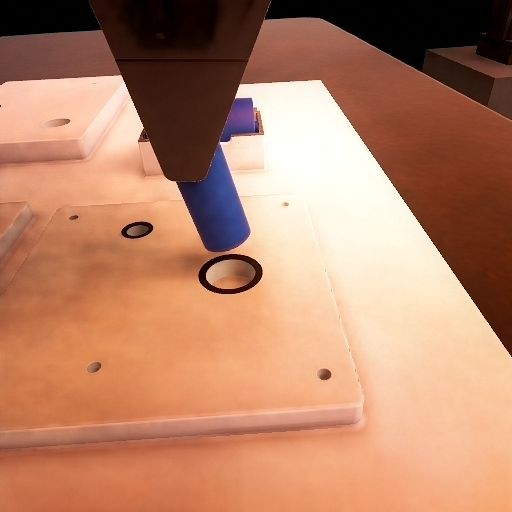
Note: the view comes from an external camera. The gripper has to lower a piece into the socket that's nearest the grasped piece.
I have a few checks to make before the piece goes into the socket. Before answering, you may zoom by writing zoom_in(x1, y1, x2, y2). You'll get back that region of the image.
zoom_in(150, 150, 310, 310)
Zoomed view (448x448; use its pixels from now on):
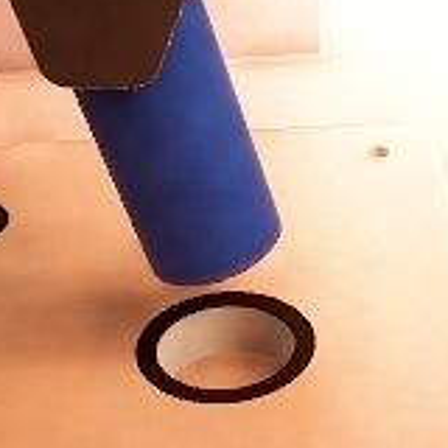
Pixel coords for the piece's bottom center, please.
(217, 246)
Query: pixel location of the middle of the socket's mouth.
(225, 343)
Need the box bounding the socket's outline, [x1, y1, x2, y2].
[155, 302, 294, 389]
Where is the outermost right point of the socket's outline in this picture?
(295, 337)
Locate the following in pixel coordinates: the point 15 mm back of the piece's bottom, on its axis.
(174, 138)
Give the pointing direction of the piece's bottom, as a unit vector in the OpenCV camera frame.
[0.28, 0.78, 0.57]
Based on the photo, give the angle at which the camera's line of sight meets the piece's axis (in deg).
59.2
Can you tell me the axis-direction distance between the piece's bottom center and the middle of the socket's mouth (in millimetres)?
12.6
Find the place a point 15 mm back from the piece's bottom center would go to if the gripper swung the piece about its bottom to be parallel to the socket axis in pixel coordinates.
(206, 134)
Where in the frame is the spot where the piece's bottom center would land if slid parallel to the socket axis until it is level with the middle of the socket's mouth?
(225, 330)
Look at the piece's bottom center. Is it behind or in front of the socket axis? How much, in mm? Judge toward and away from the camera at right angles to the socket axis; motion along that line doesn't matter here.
2.8 mm behind
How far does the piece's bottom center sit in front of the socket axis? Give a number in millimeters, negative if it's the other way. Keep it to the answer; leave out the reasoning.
-2.8
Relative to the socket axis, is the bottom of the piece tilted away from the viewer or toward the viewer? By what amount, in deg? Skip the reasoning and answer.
1.6° toward
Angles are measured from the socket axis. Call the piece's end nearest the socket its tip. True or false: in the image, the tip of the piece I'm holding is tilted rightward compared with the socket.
True
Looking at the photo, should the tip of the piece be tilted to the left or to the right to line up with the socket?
To the left.
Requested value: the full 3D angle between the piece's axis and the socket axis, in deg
14.0
